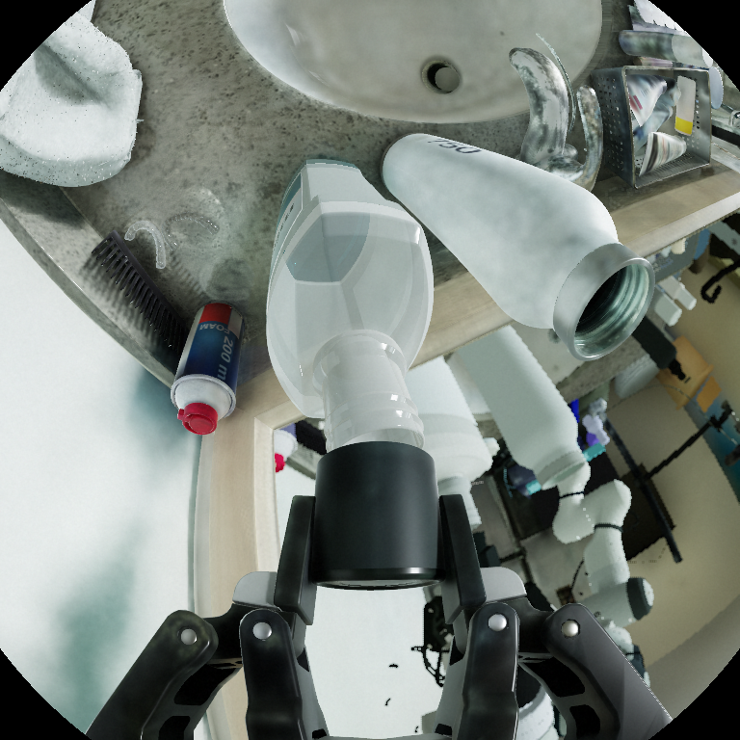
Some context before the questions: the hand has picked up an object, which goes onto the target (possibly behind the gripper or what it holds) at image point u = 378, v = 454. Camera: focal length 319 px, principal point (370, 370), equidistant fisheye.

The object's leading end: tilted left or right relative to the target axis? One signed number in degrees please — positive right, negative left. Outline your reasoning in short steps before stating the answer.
Leading end at (375, 469)
30 mm back along its center line: (377, 553)
If it were straight, that would be at (395, 551)
The difference has a component of 18.6 px left
At about 3.22 px/mm, that's 18.6 / 3.22 = 5.8 mm
Its rear end leans asin(5.8 / 30) = 11° that way, so its leading end points right
=> 11
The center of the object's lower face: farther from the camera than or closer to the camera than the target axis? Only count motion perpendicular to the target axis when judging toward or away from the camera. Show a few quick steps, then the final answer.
Leading end at (375, 469), target at (378, 454)
Gap along the axis ≈ 4.8 mm
Pushed straight on, it lands at (372, 458)
Its miss has a component of 2.3 px farther from the camera
Scale that way ≈ 1.28 px/mm
Offset = 2.3 / 1.28 = 1.8 mm
=> Farther
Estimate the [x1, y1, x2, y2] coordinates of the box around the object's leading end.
[316, 440, 434, 491]
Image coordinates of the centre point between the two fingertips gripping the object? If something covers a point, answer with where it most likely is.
(376, 509)
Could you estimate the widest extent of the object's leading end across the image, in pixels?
118
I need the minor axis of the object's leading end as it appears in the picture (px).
51
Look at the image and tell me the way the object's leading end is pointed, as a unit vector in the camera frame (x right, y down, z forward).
[-0.01, -0.72, 0.69]
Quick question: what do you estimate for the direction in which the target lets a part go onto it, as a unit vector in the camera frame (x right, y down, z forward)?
[-0.20, -0.70, 0.68]
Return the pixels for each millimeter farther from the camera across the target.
1.3
